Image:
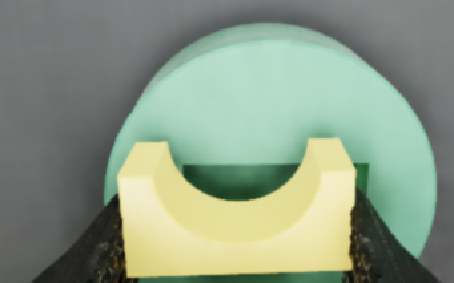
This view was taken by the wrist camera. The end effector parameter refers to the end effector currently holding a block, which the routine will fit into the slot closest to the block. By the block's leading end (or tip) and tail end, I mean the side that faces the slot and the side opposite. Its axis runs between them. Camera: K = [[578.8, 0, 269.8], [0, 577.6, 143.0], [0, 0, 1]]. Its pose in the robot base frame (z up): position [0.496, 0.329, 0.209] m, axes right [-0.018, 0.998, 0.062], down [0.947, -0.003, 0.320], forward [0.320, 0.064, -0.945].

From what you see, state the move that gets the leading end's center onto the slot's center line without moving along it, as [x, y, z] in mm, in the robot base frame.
[11.9, 10.9, 0.0]
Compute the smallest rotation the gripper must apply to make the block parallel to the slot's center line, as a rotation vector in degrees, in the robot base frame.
[-1, 1, 0]
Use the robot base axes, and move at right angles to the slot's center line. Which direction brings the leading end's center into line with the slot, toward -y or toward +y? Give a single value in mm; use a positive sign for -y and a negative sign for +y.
-11
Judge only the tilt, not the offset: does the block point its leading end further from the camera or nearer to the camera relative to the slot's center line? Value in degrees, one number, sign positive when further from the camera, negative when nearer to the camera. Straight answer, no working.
+1
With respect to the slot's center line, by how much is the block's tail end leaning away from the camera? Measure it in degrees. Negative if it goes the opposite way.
-1
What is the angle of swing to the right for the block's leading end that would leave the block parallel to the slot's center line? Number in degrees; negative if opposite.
-1
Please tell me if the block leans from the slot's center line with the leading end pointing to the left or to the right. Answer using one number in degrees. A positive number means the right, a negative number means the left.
+1
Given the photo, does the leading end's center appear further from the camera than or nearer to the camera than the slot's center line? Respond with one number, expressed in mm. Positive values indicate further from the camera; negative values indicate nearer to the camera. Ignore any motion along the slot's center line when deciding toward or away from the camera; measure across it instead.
-13
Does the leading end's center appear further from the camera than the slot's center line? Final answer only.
No
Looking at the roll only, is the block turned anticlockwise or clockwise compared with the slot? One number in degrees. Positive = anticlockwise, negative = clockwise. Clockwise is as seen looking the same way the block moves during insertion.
+1
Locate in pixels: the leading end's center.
(239, 183)
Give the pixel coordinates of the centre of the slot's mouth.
(273, 207)
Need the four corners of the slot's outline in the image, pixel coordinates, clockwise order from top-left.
(177, 164), (369, 163), (362, 246), (180, 249)
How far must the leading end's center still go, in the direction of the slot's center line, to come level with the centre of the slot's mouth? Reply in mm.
9 mm
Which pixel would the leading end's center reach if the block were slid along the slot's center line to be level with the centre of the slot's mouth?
(239, 172)
